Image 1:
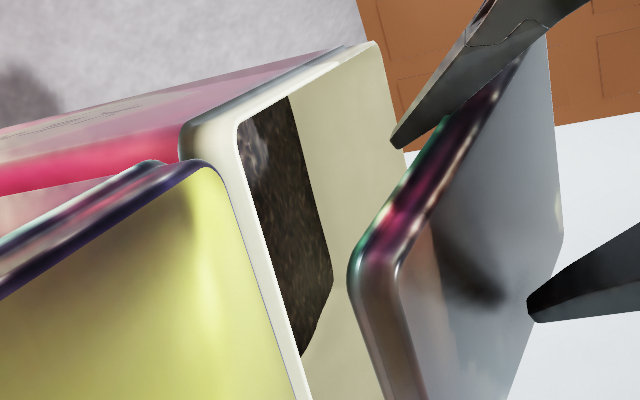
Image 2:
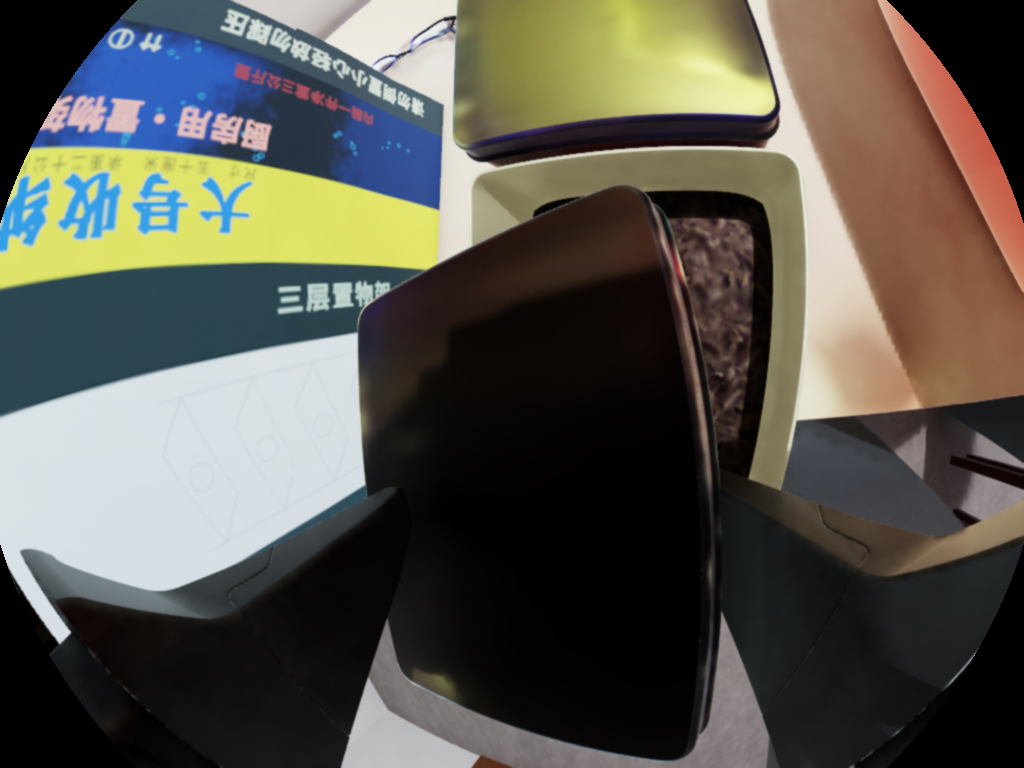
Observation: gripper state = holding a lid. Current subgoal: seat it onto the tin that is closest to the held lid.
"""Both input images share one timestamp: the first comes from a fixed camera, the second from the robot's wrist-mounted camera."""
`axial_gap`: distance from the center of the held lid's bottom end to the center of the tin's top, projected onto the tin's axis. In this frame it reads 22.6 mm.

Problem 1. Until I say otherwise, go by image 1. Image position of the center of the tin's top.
(366, 227)
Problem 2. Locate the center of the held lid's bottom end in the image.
(471, 247)
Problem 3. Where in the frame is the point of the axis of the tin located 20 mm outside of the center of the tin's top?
(439, 218)
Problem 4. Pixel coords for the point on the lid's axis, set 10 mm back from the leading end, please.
(503, 250)
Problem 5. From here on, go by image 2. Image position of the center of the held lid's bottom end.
(512, 506)
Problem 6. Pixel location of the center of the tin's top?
(623, 390)
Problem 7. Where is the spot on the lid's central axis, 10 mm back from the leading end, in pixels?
(486, 515)
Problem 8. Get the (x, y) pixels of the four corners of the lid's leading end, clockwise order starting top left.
(380, 311), (659, 193), (706, 738), (421, 666)
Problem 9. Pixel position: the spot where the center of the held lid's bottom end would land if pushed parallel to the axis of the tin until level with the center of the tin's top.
(549, 468)
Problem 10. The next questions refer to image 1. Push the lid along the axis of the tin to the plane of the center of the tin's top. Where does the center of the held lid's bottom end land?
(399, 255)
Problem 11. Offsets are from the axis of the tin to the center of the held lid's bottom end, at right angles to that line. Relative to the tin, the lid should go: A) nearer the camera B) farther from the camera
A
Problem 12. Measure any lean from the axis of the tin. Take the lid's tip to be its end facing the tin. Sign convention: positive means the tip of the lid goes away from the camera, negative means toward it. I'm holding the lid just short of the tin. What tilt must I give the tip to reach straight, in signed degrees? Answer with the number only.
-12
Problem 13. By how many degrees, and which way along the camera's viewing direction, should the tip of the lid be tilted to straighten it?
12° toward the camera
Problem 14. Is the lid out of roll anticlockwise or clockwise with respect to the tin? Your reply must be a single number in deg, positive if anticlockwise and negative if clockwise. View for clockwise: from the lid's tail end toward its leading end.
+16
